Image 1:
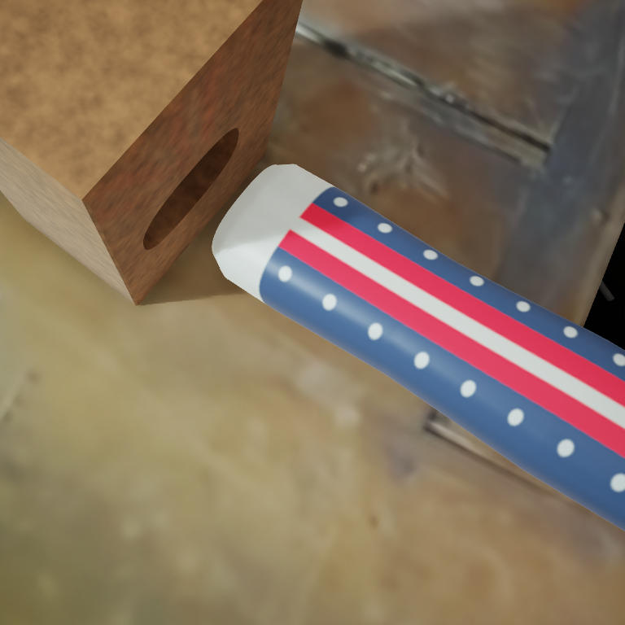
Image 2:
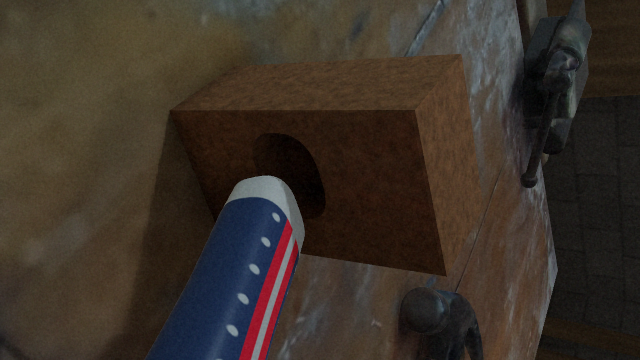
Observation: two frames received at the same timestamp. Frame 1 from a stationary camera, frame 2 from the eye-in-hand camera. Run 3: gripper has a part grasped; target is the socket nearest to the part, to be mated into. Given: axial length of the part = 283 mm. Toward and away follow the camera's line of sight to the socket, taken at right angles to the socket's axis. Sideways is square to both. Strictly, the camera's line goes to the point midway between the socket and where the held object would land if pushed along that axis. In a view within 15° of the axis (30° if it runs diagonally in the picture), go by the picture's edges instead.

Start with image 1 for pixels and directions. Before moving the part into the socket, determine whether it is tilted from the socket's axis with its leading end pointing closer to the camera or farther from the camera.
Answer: Farther

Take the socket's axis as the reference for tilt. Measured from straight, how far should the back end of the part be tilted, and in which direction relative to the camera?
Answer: 19°, away from the camera

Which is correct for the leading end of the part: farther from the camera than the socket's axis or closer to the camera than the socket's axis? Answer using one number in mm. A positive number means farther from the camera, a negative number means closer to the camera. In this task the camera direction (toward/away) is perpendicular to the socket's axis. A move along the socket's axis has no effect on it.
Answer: +0.7

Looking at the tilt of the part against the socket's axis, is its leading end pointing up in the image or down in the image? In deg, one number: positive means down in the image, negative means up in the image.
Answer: +6

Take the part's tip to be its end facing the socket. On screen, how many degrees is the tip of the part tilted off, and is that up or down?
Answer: 6°, down

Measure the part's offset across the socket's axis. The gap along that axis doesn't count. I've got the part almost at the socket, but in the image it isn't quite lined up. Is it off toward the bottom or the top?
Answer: top

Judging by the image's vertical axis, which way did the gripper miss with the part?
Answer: Up

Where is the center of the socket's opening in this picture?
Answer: [192, 190]

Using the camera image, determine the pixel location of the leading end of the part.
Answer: [245, 211]

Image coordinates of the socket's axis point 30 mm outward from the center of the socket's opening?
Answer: [293, 269]

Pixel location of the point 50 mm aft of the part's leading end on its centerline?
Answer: [424, 322]

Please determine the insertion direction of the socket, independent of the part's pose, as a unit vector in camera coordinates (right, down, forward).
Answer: [-0.79, -0.62, -0.03]

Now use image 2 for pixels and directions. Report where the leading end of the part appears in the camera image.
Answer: [272, 207]

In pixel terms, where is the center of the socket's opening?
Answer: [288, 177]

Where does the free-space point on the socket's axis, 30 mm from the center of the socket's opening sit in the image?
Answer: [238, 228]

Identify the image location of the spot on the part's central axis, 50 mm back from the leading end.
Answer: [228, 314]

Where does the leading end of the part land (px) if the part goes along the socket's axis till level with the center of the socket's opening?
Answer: [292, 186]

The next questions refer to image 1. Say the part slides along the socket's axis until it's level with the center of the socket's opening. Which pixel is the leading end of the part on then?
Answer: [202, 178]
